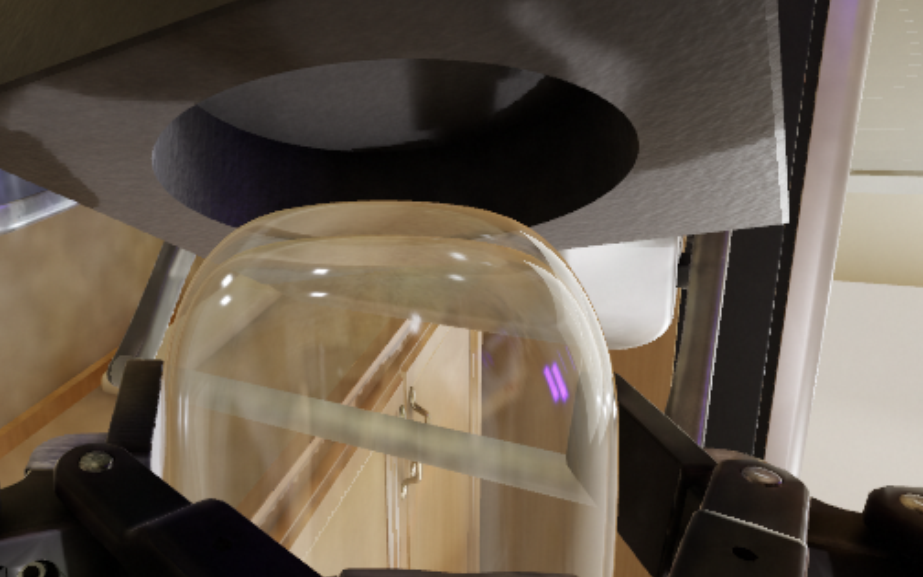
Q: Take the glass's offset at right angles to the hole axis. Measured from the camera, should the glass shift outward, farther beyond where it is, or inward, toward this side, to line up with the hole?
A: Inward
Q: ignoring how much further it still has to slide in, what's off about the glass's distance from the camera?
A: it's too far
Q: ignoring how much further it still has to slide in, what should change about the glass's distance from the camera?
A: make it closer
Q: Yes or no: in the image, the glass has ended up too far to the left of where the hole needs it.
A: Yes
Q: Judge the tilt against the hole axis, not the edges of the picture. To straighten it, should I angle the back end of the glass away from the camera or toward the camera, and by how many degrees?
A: Toward the camera, 8 degrees
